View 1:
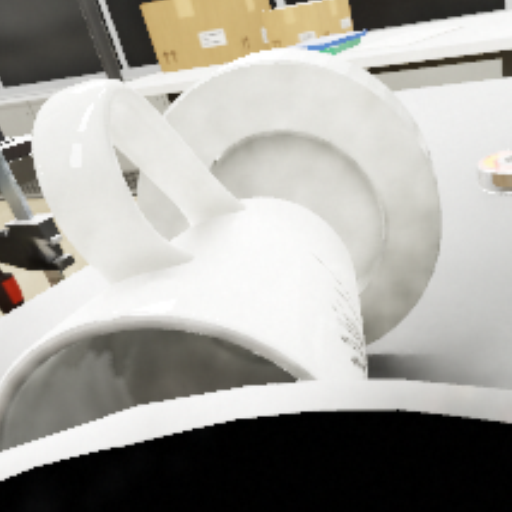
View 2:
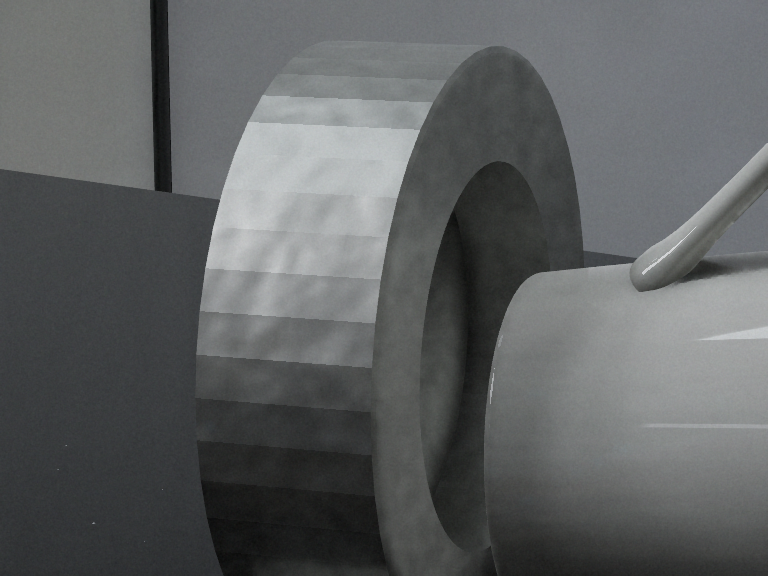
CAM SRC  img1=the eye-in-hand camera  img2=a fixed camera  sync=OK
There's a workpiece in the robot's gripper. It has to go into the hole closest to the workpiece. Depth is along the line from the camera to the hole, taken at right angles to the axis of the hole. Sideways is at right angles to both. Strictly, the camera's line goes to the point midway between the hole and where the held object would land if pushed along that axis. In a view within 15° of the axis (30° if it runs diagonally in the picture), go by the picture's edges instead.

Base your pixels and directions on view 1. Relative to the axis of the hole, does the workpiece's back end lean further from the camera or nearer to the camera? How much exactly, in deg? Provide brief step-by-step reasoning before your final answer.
If it were straight, the workpiece would be seen about 27° from end-on
It's seen about 23° from end-on
Its back end leans 27 - 23 = 4° nearer to the camera, so its leading end points further from the camera
Final answer: 4° nearer
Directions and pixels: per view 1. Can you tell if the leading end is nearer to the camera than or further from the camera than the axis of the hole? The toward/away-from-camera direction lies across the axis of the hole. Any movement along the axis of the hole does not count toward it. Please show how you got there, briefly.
View 1: leading end at [270, 285], hole at [290, 232]
View 2: leading end at [538, 451], hole at [489, 356]
Let g be the gap along the axis, d the offset away from view 1's camera, and s the offset to the right in view 1
s ≈ 0.6 mm
In view 1 it looks 22.2 mm out along the axis: 0.37 g + 0.93 d = 22.2
In view 2 it looks 10.5 mm out along the axis: 0.94 g - 0.12 d + 0.31 s = 10.5
Solving: g = 13.3 mm, d = 18.6 mm
Final answer: Further
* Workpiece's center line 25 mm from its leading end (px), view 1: [260, 309]
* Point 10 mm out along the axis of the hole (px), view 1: [286, 241]
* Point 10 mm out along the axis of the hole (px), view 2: [538, 360]
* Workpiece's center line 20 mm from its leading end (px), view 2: [638, 452]
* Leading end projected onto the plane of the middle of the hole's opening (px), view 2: [472, 445]
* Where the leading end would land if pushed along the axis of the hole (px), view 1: [276, 271]
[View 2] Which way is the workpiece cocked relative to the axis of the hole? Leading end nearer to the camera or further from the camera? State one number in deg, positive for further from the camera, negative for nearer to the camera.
-1
